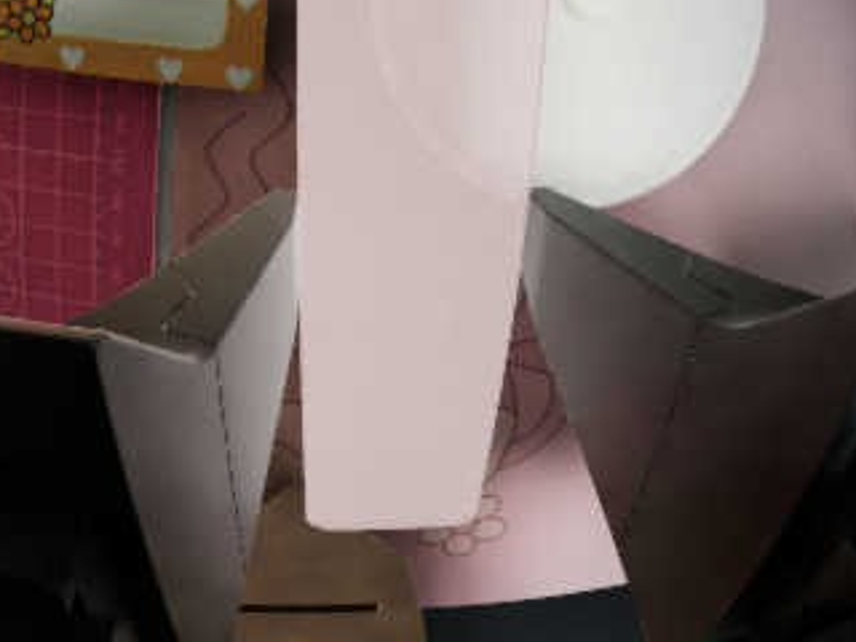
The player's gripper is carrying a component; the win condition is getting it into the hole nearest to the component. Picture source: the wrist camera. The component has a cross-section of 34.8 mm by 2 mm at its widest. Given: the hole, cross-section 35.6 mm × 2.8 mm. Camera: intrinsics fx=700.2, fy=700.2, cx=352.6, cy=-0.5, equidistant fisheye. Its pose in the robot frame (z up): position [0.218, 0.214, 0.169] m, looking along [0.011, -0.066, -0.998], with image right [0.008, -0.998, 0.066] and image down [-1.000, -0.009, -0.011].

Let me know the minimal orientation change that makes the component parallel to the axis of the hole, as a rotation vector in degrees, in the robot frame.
[0, 12, 0]
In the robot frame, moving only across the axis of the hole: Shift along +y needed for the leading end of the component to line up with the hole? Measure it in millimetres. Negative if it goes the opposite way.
19.9
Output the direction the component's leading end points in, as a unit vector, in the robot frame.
[-0.98, 0.00, -0.20]
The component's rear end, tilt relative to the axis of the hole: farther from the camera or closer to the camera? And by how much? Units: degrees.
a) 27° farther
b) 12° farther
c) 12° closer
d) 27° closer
c
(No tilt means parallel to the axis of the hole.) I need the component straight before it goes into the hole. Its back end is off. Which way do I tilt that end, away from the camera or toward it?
Away from the camera.
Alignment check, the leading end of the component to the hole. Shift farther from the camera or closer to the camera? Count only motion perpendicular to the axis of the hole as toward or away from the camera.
Closer
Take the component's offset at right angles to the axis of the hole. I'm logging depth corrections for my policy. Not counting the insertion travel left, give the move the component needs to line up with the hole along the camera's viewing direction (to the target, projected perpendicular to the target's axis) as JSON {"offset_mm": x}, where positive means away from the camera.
{"offset_mm": -2.4}
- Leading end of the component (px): (391, 525)
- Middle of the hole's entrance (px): (297, 609)
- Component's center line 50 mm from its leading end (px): (405, 355)
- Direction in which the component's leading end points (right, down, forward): [-0.02, 0.98, 0.19]
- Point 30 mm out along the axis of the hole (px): (293, 520)
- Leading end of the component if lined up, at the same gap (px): (294, 532)
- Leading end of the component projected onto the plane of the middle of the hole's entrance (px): (387, 602)
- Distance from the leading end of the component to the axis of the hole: 19.9 mm
